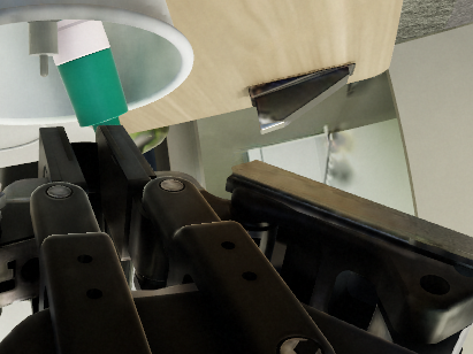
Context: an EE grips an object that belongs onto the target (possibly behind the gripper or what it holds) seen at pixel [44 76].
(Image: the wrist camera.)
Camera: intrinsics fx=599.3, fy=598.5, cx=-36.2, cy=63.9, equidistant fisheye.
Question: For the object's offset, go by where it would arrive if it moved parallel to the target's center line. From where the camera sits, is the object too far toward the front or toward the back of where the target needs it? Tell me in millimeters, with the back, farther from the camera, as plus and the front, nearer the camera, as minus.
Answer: -3 mm
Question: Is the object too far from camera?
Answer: No
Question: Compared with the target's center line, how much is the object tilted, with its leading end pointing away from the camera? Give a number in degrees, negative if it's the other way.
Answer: -2
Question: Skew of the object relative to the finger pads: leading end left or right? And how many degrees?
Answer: 0°
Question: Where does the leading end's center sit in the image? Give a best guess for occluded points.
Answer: x=78, y=146
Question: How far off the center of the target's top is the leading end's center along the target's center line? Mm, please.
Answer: 23 mm
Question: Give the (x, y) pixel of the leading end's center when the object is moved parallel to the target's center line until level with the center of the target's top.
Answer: x=70, y=70
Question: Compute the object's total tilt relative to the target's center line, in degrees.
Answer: 2°
